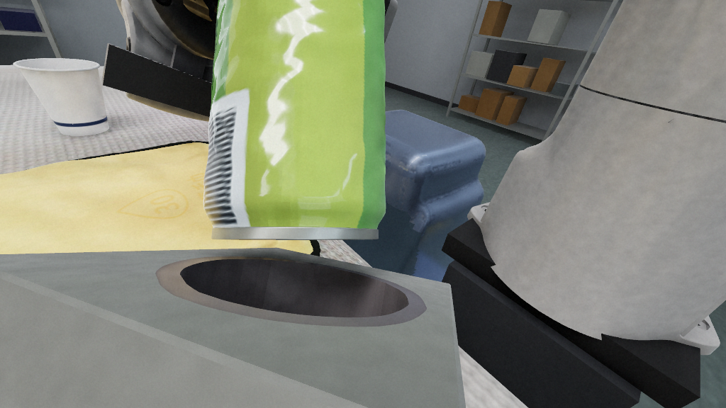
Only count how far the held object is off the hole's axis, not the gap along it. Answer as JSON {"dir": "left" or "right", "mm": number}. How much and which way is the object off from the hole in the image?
{"dir": "left", "mm": 3.3}

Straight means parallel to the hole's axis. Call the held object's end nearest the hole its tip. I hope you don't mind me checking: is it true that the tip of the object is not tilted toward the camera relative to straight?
No

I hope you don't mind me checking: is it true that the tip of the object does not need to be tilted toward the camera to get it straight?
Yes

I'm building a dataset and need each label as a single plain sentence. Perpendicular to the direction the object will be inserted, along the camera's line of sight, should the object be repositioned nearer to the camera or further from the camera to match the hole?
It should be repositioned nearer to the camera.

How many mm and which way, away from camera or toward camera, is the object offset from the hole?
14.8 mm away from the camera.

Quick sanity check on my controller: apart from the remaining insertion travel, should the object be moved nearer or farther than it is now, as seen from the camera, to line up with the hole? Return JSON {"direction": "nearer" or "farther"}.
{"direction": "nearer"}

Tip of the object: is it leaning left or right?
Right.
